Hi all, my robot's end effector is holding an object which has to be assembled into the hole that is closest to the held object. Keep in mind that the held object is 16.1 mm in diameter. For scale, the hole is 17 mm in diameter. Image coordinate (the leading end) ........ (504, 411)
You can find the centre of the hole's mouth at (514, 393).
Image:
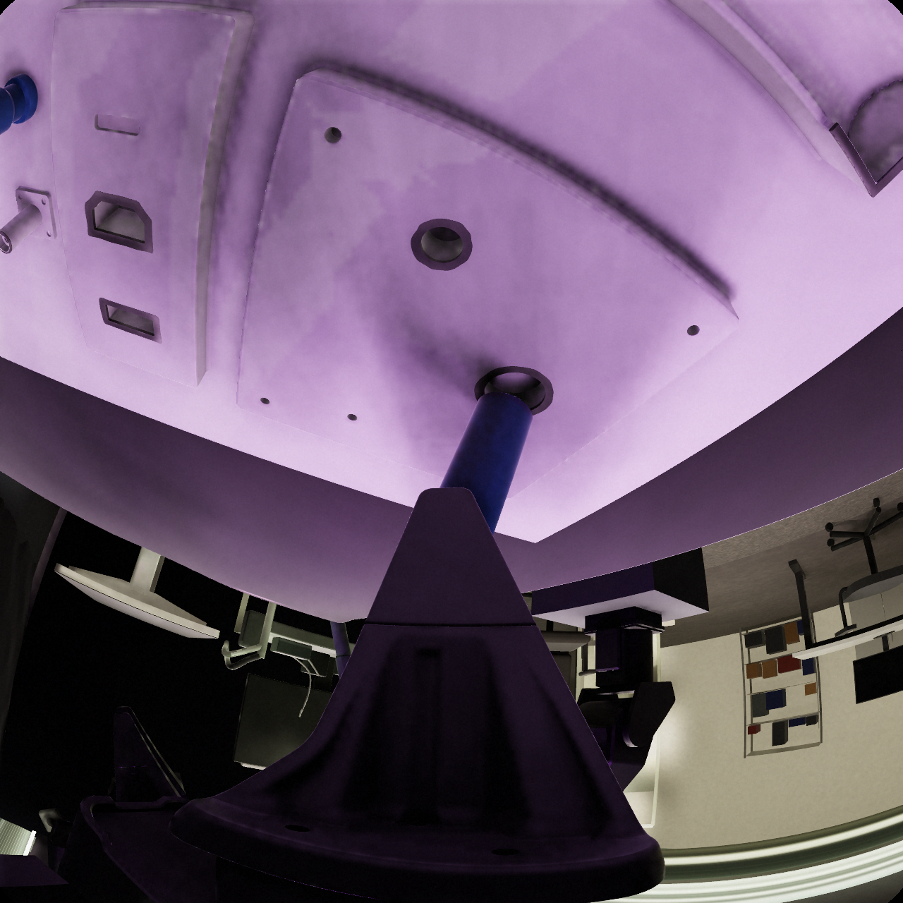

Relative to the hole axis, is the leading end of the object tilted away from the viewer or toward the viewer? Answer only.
Away
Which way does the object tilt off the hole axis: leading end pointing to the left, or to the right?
Right
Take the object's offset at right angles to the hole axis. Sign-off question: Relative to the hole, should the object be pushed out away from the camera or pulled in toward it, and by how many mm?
In toward the camera, 3 mm
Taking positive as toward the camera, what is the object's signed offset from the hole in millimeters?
-3 mm
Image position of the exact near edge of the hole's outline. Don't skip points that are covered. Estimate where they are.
(515, 372)
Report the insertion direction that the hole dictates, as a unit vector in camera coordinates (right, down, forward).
[0.10, -0.83, 0.55]
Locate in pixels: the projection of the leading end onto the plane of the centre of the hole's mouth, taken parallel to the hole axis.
(505, 399)
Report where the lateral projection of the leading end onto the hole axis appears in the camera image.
(514, 405)
